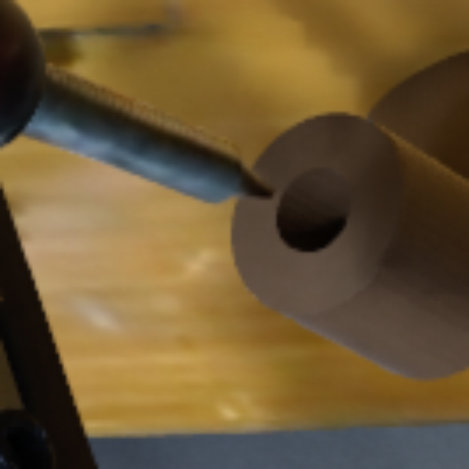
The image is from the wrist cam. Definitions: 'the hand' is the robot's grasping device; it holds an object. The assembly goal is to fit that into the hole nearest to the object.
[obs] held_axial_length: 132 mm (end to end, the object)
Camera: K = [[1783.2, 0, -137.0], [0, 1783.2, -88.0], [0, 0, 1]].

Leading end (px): [272, 193]
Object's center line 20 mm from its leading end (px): [141, 141]
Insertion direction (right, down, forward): [0.75, 0.44, 0.49]
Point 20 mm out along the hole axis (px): [181, 134]
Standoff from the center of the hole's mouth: 2.2 mm
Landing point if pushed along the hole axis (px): [285, 201]
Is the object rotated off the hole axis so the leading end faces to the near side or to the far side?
Far side
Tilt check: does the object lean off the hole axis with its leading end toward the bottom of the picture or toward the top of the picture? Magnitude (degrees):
6° up
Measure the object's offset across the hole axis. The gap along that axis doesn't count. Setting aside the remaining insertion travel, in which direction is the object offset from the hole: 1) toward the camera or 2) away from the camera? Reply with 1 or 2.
2
